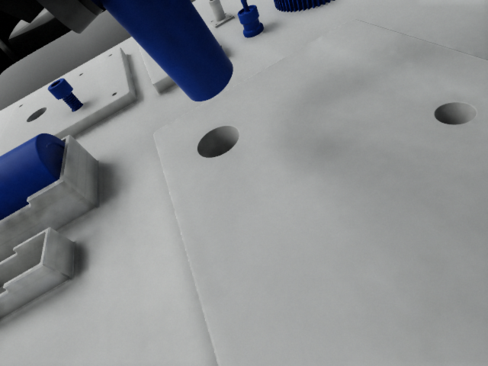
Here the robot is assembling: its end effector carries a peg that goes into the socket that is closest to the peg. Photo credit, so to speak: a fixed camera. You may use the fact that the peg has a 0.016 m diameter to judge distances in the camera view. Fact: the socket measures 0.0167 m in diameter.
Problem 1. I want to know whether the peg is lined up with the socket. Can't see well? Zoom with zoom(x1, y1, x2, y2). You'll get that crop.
zoom(130, 0, 410, 280)
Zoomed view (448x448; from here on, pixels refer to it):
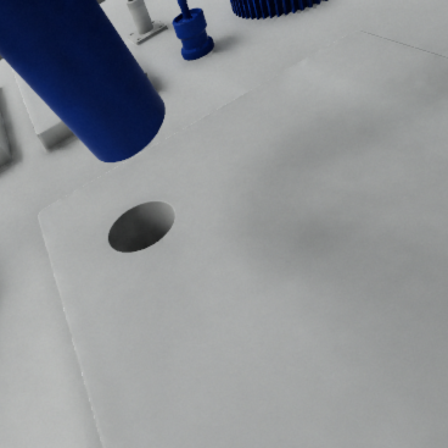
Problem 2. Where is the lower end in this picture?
(128, 128)
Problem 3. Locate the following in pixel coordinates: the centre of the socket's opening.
(141, 225)
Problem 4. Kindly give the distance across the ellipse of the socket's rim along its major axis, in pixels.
72
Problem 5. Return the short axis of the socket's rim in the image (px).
42
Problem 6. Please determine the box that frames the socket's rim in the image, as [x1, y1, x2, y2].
[108, 201, 174, 251]
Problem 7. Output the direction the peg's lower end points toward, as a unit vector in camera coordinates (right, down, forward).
[0.46, 0.41, 0.79]
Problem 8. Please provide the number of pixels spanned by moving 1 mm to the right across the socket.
4.3
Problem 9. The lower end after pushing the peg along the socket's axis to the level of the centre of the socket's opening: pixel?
(176, 225)
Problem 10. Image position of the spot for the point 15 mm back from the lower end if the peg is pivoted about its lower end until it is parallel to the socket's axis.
(89, 48)
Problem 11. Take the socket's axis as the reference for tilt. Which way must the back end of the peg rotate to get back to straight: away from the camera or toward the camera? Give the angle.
Away from the camera, 9.4°
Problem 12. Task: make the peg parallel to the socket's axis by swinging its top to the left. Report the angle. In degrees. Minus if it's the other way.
-11.2
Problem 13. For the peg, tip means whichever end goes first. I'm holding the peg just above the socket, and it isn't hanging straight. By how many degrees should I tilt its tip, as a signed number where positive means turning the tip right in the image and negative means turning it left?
-11.2°
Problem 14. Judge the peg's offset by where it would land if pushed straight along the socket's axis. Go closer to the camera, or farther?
Farther.
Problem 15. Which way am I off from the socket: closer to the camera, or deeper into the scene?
Closer to the camera.
